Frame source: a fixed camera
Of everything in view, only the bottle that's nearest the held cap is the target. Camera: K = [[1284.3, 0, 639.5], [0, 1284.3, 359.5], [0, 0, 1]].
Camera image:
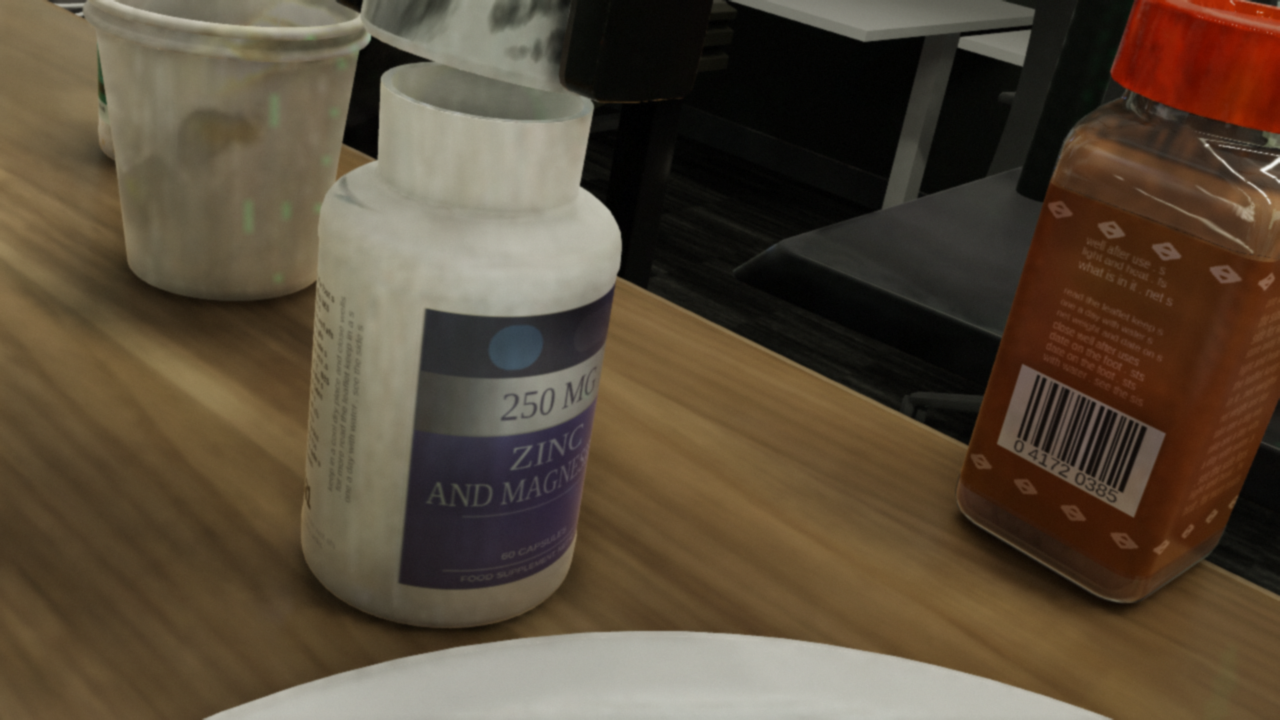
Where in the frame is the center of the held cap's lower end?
(492, 61)

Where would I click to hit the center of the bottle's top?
(488, 90)

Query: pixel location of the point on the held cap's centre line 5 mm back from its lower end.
(499, 27)

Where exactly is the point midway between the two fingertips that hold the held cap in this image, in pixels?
(502, 64)

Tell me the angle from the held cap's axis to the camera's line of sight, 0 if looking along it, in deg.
83°

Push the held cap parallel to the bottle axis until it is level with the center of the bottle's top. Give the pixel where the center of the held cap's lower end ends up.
(489, 89)

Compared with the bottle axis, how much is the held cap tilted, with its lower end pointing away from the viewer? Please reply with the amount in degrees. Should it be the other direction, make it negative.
-7

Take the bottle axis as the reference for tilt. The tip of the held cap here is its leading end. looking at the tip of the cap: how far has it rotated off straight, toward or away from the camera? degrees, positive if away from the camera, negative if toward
-7°

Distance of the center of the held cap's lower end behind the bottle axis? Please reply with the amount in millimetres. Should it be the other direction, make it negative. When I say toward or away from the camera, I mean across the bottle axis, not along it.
0.3

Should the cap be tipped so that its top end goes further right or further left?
left

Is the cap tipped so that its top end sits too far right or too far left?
right
